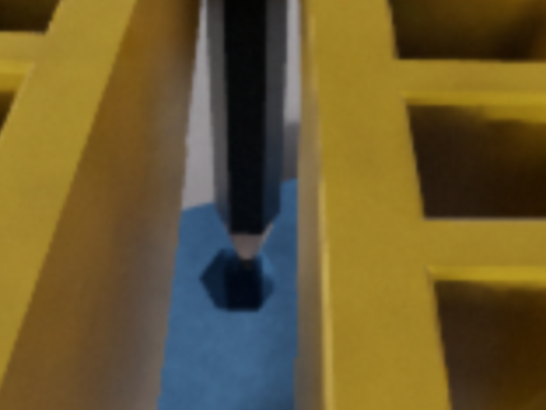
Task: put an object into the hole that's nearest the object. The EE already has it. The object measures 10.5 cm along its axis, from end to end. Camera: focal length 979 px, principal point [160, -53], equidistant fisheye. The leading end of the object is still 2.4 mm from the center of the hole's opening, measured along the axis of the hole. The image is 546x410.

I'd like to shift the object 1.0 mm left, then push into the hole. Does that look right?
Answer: Not yet. Tilt the object's rear end 4° toward the camera, pivoting on its leading end. Then make that move, and push it straight in.
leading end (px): [247, 267]
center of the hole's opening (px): [239, 279]
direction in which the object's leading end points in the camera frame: [0.07, 0.75, 0.66]
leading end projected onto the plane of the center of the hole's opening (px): [247, 275]
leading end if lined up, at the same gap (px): [239, 270]
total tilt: 4°
